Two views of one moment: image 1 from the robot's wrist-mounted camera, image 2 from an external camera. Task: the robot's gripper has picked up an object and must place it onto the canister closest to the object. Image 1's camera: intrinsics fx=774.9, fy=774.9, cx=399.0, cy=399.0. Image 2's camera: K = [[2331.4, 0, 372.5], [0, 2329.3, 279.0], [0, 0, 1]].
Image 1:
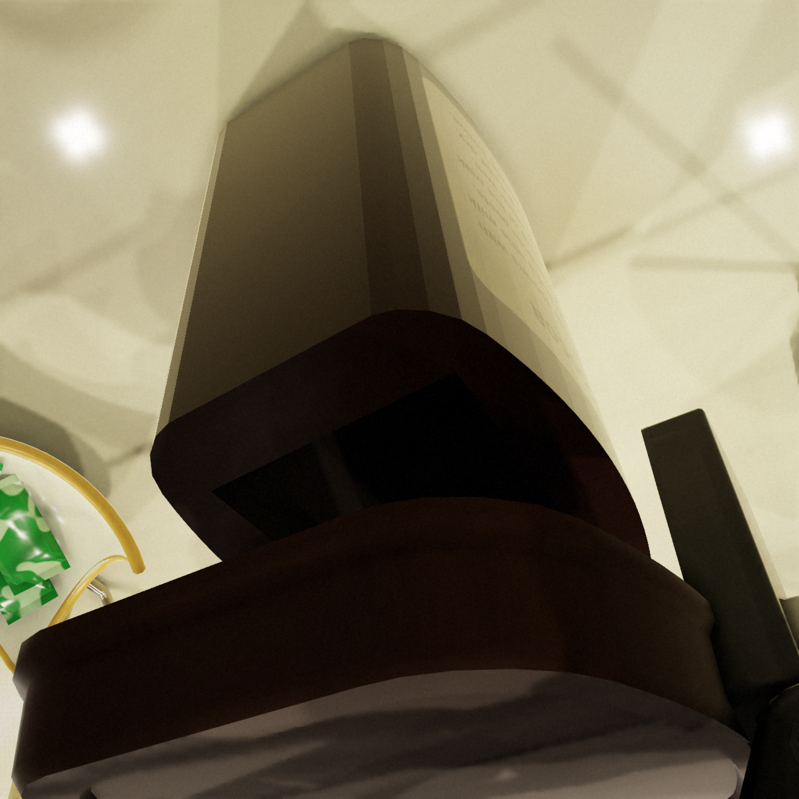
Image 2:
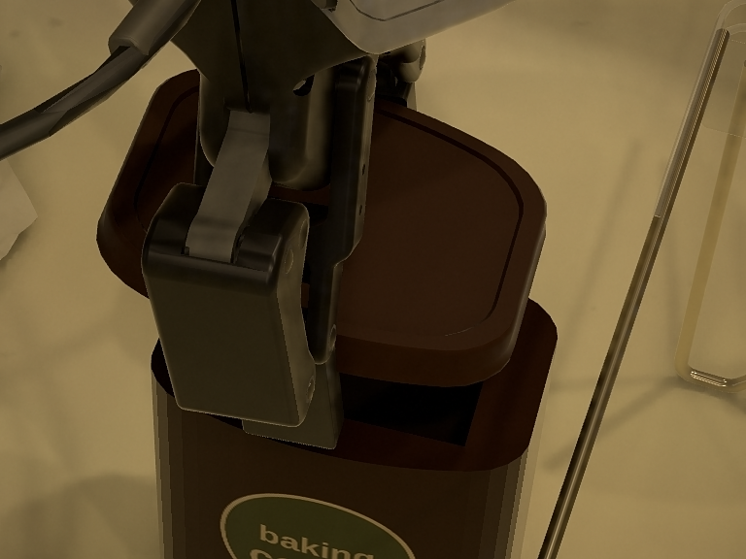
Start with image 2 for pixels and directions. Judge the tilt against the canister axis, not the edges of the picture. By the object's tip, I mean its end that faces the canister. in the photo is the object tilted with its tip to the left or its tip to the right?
left
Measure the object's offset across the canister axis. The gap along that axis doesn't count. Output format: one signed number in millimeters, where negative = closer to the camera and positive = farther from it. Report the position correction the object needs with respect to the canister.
-6.4
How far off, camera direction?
6.4 mm too far from the camera.
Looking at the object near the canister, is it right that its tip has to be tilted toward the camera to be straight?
Yes
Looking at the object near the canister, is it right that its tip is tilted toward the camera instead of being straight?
No
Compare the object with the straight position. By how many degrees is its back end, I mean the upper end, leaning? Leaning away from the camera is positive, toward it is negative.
-5°
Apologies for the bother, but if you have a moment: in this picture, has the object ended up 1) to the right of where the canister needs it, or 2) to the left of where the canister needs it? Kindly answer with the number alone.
2
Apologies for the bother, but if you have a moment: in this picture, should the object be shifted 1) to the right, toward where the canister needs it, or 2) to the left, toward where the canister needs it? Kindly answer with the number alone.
1
